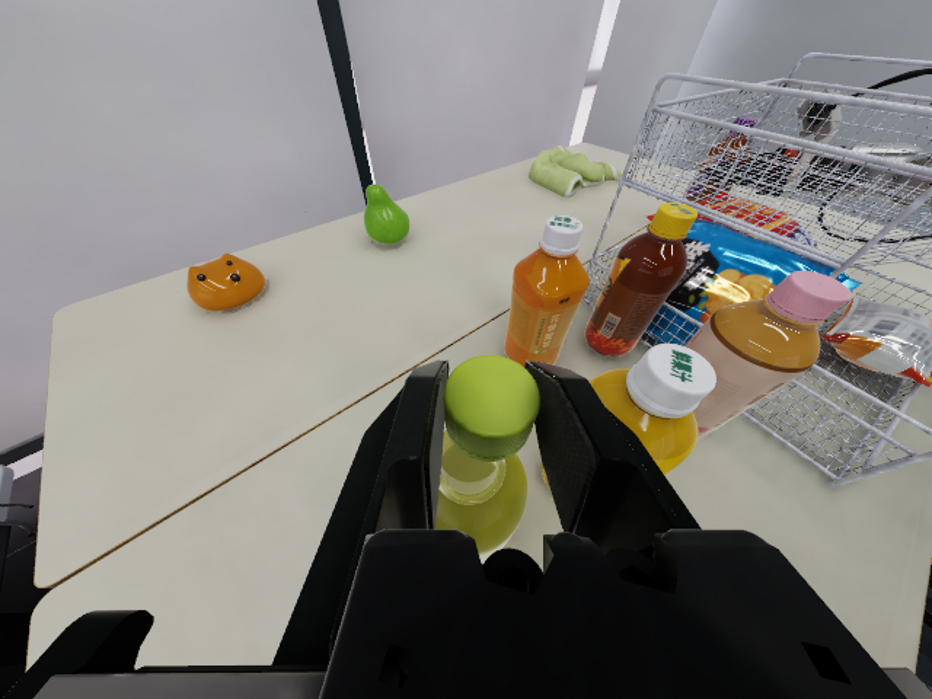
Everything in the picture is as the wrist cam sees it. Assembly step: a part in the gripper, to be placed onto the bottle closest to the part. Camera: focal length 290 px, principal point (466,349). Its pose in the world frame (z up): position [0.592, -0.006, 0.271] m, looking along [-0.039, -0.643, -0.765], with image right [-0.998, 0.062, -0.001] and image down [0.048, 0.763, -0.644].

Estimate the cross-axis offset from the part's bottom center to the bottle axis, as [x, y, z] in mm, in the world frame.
[6.4, 3.4, 0.0]
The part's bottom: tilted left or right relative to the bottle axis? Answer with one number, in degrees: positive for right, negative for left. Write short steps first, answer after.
Bottom at (487,418)
10 mm back along its center line: (489,404)
If it were straight, that would be at (489,404)
The difference has a component of 0.4 px right
At about 3.16 px/mm, that's 0.4 / 3.16 = 0.1 mm
Its upper end leans asin(0.1 / 10) = 1° that way, so its bottom points left
=> -1
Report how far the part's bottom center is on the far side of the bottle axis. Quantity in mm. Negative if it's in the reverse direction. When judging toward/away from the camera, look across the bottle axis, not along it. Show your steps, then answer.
Bottom at (487,418), bottle at (469,449)
Gap along the axis ≈ 17.4 mm
Pushed straight on, it lands at (485,439)
Its miss has a component of 11.0 px away from the camera
Scale that way ≈ 2.52 px/mm
Offset = 11.0 / 2.52 = 4.4 mm
=> 4.4
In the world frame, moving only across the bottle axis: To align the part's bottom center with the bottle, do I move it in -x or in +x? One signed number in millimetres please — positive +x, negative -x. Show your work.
Move right ≈ -5.8 mm, along [-0.99, 0.16, 0.00]
Move away from the camera ≈ -4.4 mm, along [-0.16, -0.99, 0.00]
x: -5.8 × -0.99 + -4.4 × -0.16 = 6.4 mm
=> 6.4
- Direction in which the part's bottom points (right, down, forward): [-0.01, 0.64, 0.77]
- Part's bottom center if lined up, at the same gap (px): (469,429)
